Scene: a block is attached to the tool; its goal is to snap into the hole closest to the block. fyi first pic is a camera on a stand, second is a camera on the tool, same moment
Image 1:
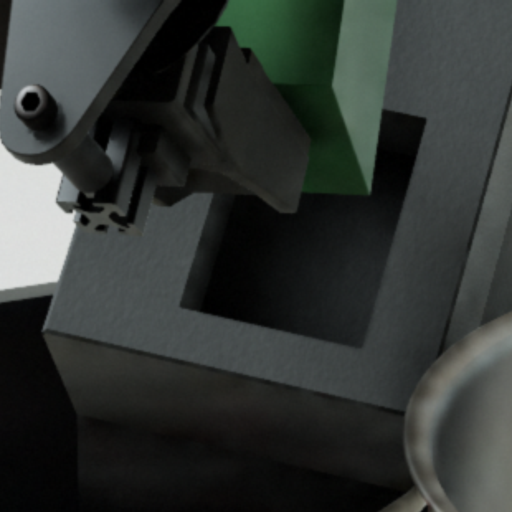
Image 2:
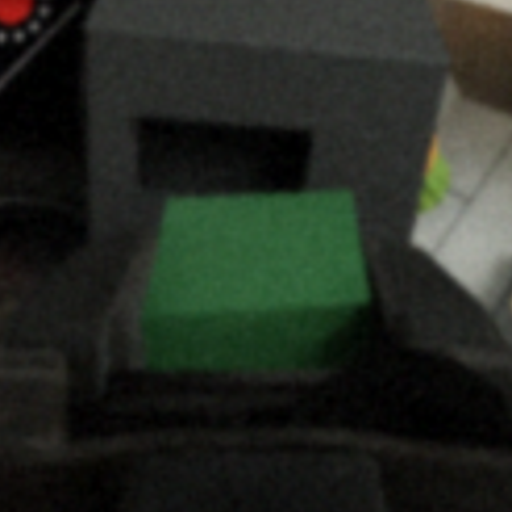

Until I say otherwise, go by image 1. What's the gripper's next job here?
Tilt the block's tail end 5 degrees right and 2 degrees toward the camera, pivoting on its leading end. Turn it 8 degrees clockwise, as seen from its tail end. Move the block 3.7 mm left and 10.4 mm toward the camera. Then push it straight in.
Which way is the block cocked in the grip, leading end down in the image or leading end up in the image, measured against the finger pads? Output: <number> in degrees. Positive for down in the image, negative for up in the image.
0
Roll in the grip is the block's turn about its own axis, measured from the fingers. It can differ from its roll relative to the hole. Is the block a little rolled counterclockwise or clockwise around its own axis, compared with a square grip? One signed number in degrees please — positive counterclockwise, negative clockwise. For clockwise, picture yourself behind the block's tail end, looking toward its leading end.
5
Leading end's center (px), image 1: (303, 84)
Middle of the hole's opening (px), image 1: (304, 212)
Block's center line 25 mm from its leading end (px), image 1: (275, 9)
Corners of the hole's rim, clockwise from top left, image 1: (248, 80), (427, 118), (362, 349), (178, 307)
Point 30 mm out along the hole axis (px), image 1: (289, 135)
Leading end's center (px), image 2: (262, 248)
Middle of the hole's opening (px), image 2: (218, 179)
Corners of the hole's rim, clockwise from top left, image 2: (127, 115), (314, 130), (299, 238), (126, 226)
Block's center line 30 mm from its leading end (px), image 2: (260, 344)
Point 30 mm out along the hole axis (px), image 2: (208, 263)
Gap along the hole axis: 25.3 mm
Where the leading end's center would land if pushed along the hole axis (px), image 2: (265, 179)
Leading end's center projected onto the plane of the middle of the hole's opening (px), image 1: (315, 151)
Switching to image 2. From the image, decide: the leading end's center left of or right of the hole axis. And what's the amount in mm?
Right, 11.0 mm
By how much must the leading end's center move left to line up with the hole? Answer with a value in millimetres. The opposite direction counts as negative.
11.0
